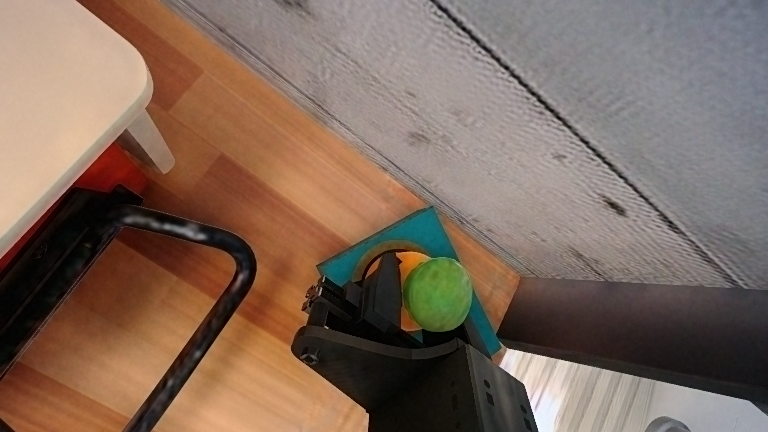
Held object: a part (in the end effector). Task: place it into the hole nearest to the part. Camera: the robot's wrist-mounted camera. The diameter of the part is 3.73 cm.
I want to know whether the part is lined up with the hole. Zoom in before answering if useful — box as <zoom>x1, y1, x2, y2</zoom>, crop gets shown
<zoom>310, 230, 460, 380</zoom>
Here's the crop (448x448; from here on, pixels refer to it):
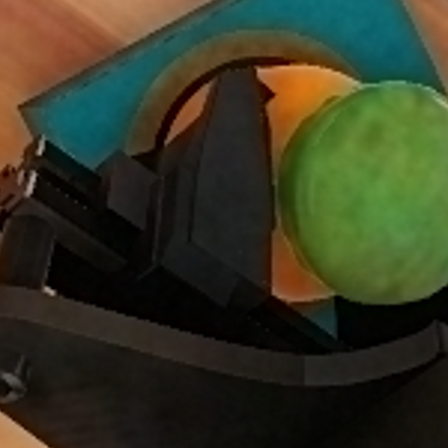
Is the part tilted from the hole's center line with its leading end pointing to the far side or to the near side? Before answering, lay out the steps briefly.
If it were straight, the part would be seen about 23° from end-on
It's seen about 29° from end-on
Its tail end leans 29 - 23 = 6° to the far side, so its leading end points to the near side
Answer: Near side
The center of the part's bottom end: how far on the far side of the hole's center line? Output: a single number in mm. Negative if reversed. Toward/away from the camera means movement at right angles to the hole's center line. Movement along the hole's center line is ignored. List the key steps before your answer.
Leading end at (255, 174), hole at (263, 174)
Gap along the axis ≈ 2.0 mm
Pushed straight in, it lands at (251, 174)
Its miss has a component of 12.4 px to the near side
Scale that way ≈ 5.32 px/mm
Offset = 12.4 / 5.32 = 2.3 mm
Answer: -2.3
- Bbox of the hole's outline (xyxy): [150, 56, 370, 298]
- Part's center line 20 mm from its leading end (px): (316, 183)
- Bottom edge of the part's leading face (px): (239, 284)
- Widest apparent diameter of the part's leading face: 217 px
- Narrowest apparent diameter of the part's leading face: 187 px
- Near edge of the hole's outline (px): (151, 156)
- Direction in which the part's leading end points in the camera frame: [-0.45, 0.09, 0.89]
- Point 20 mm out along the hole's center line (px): (312, 182)
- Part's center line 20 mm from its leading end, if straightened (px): (304, 182)
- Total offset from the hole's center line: 2.3 mm
